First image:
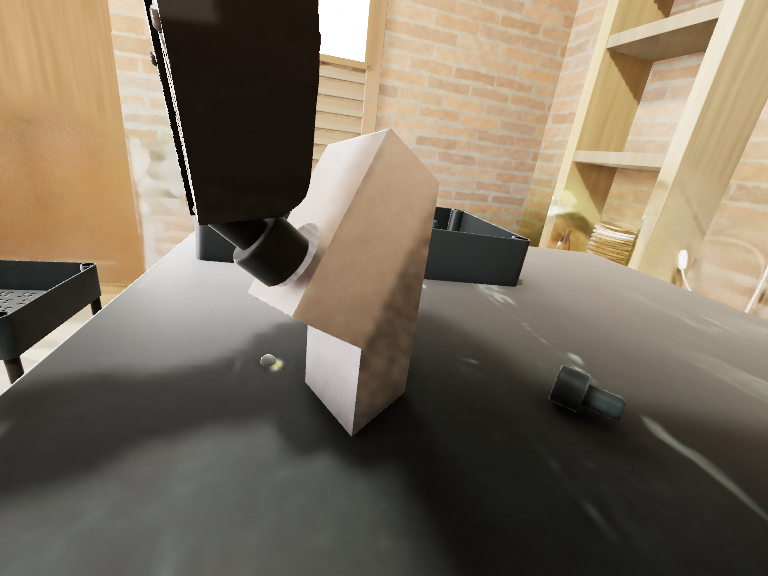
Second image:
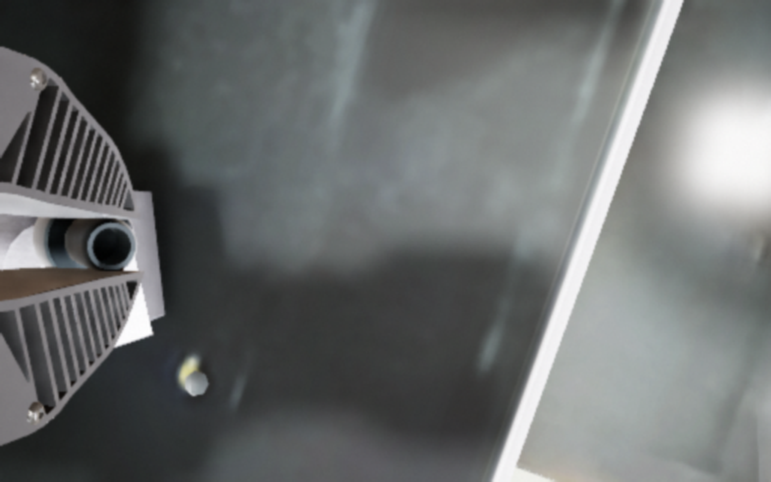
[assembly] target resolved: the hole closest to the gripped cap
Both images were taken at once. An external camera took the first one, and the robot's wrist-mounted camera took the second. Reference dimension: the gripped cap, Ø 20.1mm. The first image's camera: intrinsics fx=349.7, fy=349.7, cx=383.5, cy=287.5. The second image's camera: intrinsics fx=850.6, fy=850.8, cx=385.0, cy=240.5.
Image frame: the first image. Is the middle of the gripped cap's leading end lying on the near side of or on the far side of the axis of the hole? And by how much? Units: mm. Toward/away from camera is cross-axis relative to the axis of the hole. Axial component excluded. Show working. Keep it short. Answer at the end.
The first image: leading end at [288, 263], hole at [295, 253]
The second image: leading end at [76, 236], hole at [58, 272]
Let g be the gap along the axis, d the offset away from the first image's camera, and s the offset downward in the first image
s ≈ 3.9 mm
In the first image it looks 0.3 mm out along the axis: 0.91 g + 0.42 d - 0.01 s = 0.3
In the second image it looks -8.9 mm across the axis (down is positive): 0.98 d - 0.21 s = -8.9
Solving: g = 4.2 mm, d = -8.2 mm
Answer: 8.2 mm to the near side

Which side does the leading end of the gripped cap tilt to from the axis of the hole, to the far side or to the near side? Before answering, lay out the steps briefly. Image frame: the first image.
Leading end at [288, 263]
10 mm back along its center line: [264, 243]
If it were straight, that would be at [262, 248]
The difference has a component of 0.6 px to the far side
At about 1.18 px/mm, that's 0.6 / 1.18 = 0.5 mm
Its rear end leans asin(0.5 / 10) = 3° that way, so its leading end points to the near side
Answer: Near side

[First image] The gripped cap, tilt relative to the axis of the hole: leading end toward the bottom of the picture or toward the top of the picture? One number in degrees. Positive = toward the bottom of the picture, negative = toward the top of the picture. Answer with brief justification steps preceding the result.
Leading end at [288, 263]
10 mm back along its center line: [264, 243]
If it were straight, that would be at [262, 248]
The difference has a component of 5.0 px toward the top of the picture
At about 3.22 px/mm, that's 5.0 / 3.22 = 1.6 mm
Its rear end leans asin(1.6 / 10) = 9° that way, so its leading end points toward the bottom of the picture
Answer: 9

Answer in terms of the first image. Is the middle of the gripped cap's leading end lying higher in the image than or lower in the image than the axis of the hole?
Lower
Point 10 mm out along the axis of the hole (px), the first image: [271, 239]
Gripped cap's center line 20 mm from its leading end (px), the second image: [98, 242]
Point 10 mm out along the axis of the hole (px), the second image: [74, 273]
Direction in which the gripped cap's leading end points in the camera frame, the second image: [-0.54, -0.07, 0.84]
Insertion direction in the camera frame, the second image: [-0.66, 0.00, 0.75]
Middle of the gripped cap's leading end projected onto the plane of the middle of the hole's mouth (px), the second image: [70, 236]
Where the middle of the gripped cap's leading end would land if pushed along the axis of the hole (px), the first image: [298, 268]

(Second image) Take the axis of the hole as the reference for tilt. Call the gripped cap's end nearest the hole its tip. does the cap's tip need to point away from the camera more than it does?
no

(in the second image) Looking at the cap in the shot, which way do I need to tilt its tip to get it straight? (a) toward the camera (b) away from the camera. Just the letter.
a

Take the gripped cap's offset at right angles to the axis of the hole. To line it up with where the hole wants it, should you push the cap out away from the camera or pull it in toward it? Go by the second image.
Pull in

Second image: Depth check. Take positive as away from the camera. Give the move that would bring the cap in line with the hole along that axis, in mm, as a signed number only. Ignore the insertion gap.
-2.5
